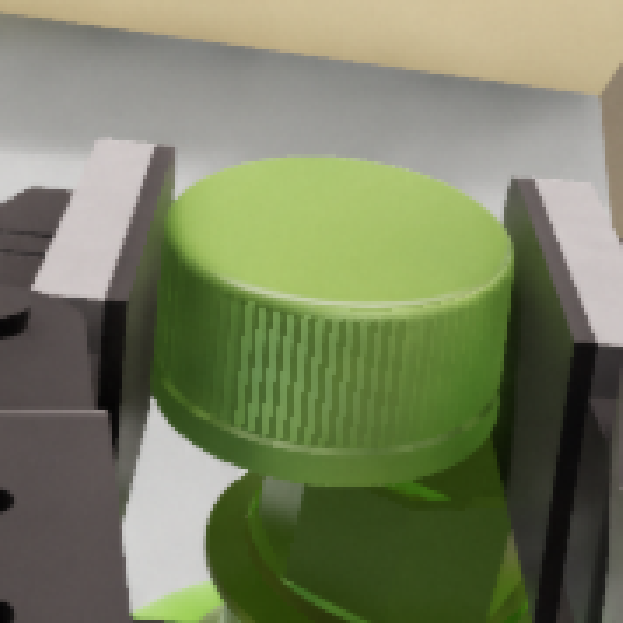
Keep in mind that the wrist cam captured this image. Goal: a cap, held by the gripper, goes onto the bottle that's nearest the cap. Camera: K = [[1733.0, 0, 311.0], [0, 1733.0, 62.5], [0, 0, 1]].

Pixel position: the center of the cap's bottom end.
(324, 386)
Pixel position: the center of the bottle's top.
(419, 429)
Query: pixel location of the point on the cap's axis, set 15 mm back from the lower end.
(339, 231)
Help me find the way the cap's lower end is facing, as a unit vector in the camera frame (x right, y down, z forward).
[-0.08, 0.93, 0.35]
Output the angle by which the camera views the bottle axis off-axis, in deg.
59°
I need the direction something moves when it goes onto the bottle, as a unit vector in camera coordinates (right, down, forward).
[-0.18, 0.92, 0.35]
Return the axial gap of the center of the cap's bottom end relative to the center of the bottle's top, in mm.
3 mm
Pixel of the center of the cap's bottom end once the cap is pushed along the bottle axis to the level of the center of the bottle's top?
(317, 419)
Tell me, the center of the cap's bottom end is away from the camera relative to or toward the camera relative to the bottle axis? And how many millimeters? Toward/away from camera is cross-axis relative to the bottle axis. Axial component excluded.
Toward, 3 mm
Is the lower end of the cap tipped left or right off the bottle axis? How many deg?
Right, 6°
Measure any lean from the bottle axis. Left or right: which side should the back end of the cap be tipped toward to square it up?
Right
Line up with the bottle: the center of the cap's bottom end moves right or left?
Right
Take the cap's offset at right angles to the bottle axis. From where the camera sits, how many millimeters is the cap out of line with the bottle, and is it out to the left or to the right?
9 mm, to the left
